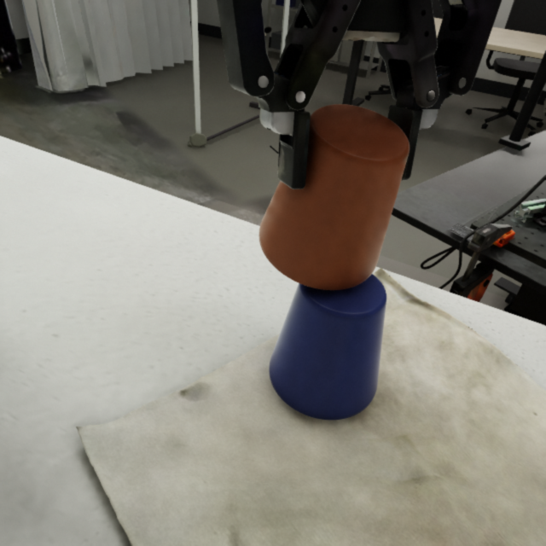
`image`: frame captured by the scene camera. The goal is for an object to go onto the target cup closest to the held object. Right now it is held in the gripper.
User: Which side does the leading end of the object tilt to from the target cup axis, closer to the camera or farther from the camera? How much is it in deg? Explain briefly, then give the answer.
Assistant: If it were straight, the object would be seen about 57° from end-on
It's seen about 48° from end-on
Its rear end leans 57 - 48 = 9° closer to the camera, so its leading end points farther from the camera
=> Farther, 9 degrees
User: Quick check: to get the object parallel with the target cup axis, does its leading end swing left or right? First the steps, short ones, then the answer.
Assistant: Leading end at (318, 243)
50 mm back along its center line: (341, 180)
If it were straight, that would be at (331, 170)
The difference has a component of 12.2 px right
At about 1.77 px/mm, that's 12.2 / 1.77 = 6.9 mm
Its rear end leans asin(6.9 / 50) = 8° that way, so its leading end points left
=> Right
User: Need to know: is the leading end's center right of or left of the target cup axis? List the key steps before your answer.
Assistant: Leading end at (318, 243), target cup at (343, 285)
Gap along the axis ≈ 11.7 mm
Pushed straight on, it lands at (315, 258)
Its miss has a component of 33.0 px left
Scale that way ≈ 1.59 px/mm
Offset = 33.0 / 1.59 = 20.8 mm
=> Left
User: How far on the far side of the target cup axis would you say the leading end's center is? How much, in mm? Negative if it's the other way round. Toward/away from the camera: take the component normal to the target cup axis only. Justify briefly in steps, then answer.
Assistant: Leading end at (318, 243), target cup at (343, 285)
Gap along the axis ≈ 11.7 mm
Pushed straight on, it lands at (315, 258)
Its miss has a component of 21.4 px farther from the camera
Scale that way ≈ 0.92 px/mm
Offset = 21.4 / 0.92 = 23.3 mm
=> +23.3
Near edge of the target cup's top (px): (339, 313)
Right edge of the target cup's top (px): (386, 294)
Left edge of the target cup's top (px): (301, 276)
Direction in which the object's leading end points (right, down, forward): [-0.19, 0.65, 0.74]
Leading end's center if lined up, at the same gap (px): (347, 270)
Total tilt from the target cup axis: 12 degrees
